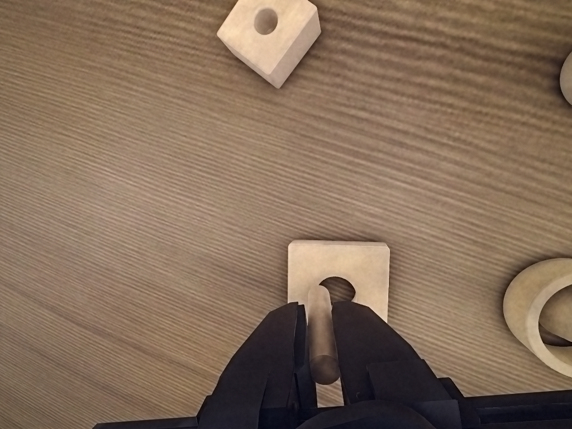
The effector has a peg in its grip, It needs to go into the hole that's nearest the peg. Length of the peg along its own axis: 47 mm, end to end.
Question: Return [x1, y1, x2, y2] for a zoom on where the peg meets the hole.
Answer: [250, 220, 390, 360]
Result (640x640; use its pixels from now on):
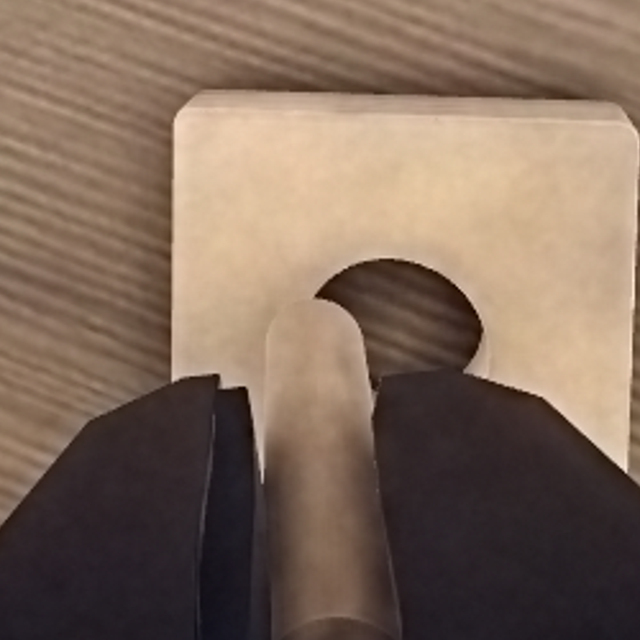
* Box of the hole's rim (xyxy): [299, 260, 487, 439]
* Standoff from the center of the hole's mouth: 4 mm
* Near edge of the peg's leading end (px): (322, 296)
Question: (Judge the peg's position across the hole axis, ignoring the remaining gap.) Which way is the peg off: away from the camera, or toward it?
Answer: toward
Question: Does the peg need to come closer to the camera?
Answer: No.
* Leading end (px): (314, 341)
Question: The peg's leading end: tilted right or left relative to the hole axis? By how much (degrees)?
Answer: 8° left
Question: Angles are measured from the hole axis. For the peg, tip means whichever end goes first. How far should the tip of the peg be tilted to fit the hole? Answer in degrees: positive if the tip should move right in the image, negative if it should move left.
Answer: +8°
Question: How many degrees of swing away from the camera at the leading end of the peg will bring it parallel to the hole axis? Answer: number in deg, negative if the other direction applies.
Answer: 1
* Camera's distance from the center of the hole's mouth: 12.8 cm
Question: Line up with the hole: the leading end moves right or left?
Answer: Right
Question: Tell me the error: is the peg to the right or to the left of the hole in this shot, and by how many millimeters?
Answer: To the left, 7 millimeters
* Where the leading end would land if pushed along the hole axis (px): (318, 324)
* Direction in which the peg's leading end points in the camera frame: [0.09, -0.14, 0.99]
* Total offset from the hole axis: 7 mm
